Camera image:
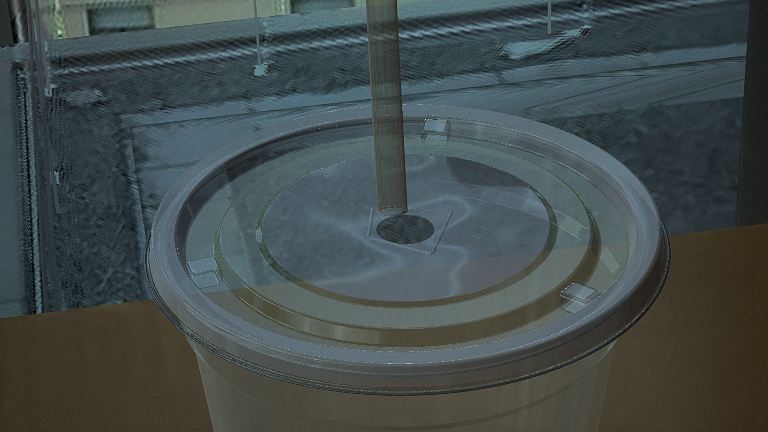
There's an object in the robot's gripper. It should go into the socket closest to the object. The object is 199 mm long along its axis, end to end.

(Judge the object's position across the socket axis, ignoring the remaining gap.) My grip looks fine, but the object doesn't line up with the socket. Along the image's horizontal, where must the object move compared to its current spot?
To the right of it.

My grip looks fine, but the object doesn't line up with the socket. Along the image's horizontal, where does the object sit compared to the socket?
To the left of it.

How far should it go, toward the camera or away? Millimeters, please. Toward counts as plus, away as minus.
+1 mm

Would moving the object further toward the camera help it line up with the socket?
Yes

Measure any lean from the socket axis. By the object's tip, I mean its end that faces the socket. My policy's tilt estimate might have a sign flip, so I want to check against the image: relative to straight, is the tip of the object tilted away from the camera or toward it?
The tip is tilted toward the camera.
